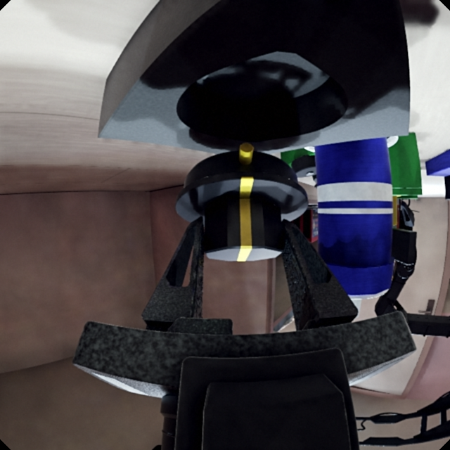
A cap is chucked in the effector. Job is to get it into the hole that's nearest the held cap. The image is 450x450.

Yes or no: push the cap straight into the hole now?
No. Tilt the cap's back end 22 degrees away from the camera, pivoting on its leading end. Move the cap 14.1 mm right and 37.4 mm toward the camera. Then slide it straight in.
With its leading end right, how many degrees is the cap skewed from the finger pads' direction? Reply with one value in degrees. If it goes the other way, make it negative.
0
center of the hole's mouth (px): (263, 113)
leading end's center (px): (241, 182)
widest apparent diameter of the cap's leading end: 108 px
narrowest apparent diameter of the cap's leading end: 54 px
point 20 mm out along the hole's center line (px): (266, 152)
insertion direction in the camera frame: [-0.03, -1.00, -0.07]
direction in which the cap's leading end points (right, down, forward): [0.00, -0.95, 0.30]
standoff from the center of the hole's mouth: 28.6 mm
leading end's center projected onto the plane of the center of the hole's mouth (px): (239, 139)
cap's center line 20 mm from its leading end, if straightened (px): (242, 214)
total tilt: 22 degrees
